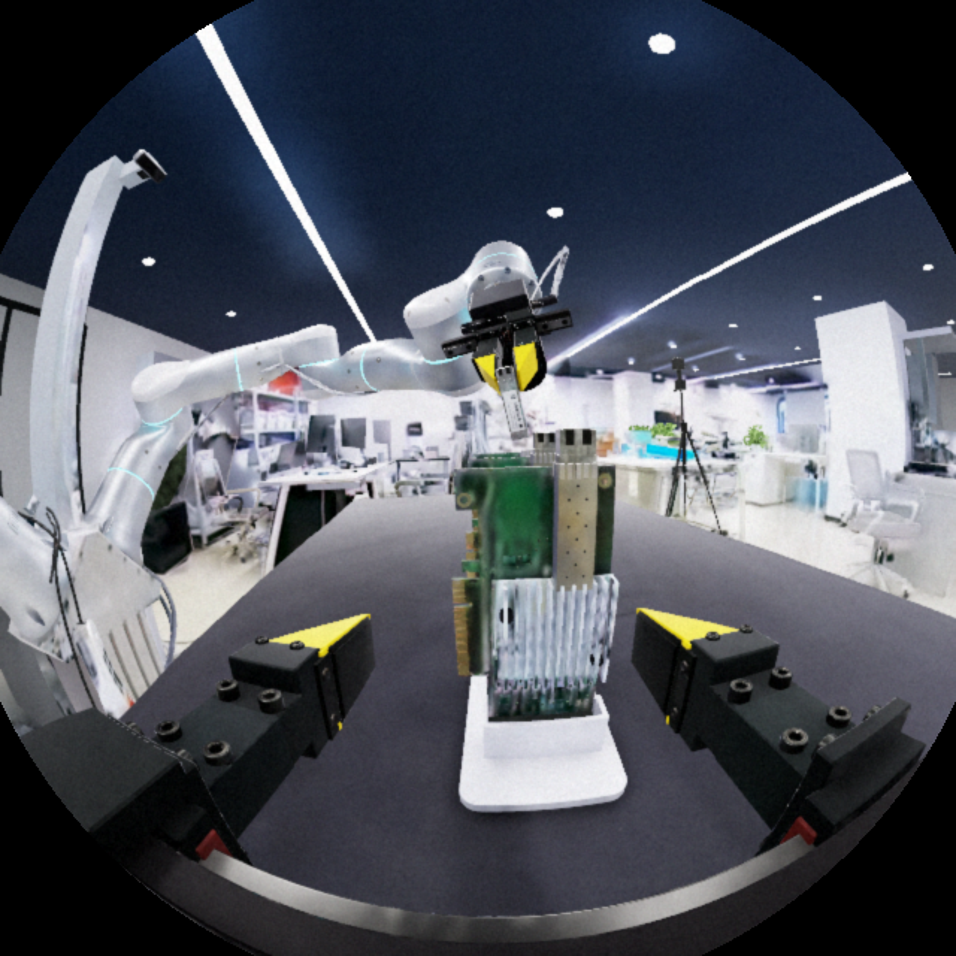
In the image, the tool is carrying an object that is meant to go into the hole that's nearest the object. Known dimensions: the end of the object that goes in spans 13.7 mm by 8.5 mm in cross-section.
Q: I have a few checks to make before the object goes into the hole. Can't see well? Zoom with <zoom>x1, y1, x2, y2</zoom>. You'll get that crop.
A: <zoom>460, 340, 610, 490</zoom>
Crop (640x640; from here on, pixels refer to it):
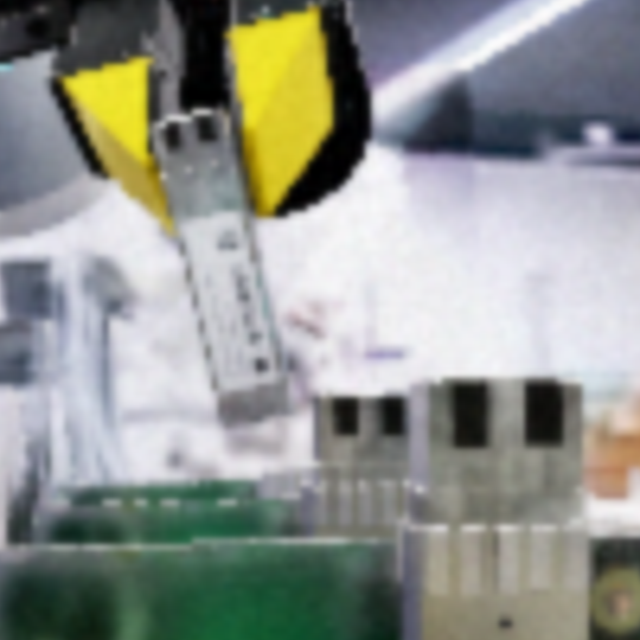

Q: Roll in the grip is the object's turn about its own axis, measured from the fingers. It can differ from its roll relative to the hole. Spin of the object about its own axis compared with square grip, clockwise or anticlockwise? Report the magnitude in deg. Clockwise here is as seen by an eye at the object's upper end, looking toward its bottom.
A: Unclear from this view: somewhere between 31 degrees clockwise and 9 degrees anticlockwise. A closer look or another angle would help.

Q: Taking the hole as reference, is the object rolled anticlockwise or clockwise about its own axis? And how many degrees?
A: Can't tell exactly from this view: somewhere between 43 degrees clockwise and 3 degrees clockwise. I'd look again from closer, or from another side.

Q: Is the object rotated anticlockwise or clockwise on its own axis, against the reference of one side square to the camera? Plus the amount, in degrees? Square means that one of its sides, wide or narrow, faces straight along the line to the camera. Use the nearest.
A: Hard to tell from this view: probably between 19 degrees clockwise and 21 degrees anticlockwise. I'd look again from closer, or from another side.

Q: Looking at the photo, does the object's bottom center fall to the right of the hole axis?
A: No

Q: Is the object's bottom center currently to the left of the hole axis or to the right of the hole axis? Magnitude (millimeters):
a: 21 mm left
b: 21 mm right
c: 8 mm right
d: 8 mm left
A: d

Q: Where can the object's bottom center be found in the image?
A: (260, 420)

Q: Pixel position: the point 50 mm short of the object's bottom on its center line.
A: (197, 154)

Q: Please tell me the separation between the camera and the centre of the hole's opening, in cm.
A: 28.8 cm

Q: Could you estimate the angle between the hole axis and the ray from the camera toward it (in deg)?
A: 88 degrees

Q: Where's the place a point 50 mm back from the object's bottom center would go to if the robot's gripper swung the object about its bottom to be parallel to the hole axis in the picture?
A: (251, 149)

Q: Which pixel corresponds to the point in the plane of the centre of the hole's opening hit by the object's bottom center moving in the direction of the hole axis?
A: (262, 469)
